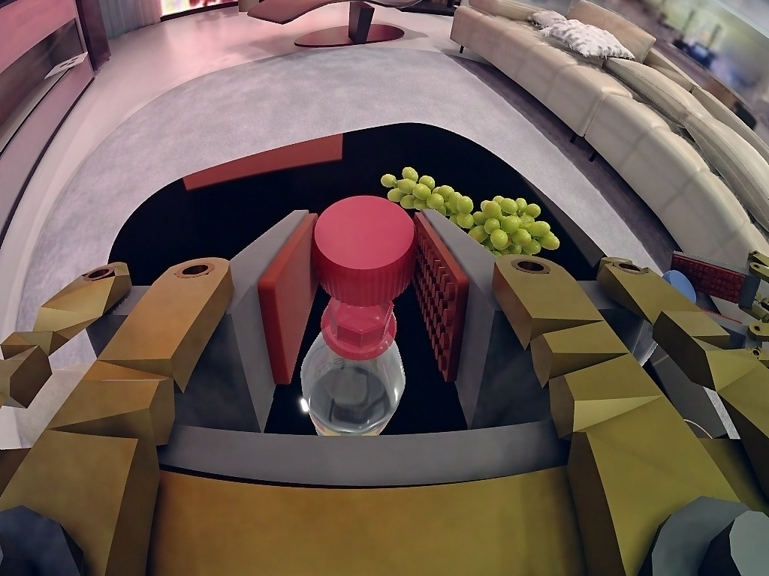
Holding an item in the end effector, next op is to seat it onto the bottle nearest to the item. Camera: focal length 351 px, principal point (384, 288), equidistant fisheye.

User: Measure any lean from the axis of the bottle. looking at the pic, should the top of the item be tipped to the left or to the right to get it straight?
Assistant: right
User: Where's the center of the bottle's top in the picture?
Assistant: (361, 304)
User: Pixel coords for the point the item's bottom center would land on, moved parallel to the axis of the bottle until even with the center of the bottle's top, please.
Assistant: (359, 310)
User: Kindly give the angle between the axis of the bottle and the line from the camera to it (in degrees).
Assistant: 30.9 degrees
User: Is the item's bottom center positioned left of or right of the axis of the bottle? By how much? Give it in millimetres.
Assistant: left, 0.3 mm
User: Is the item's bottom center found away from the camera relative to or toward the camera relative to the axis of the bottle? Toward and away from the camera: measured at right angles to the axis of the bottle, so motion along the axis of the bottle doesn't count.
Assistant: toward
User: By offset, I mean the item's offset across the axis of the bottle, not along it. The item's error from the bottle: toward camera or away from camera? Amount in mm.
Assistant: Toward camera, 2.8 mm.
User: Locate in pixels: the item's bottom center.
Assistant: (364, 264)
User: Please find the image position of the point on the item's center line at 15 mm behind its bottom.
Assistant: (364, 231)
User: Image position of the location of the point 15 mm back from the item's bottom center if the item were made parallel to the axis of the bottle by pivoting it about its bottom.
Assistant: (368, 230)
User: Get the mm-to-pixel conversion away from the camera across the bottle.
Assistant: 2.3
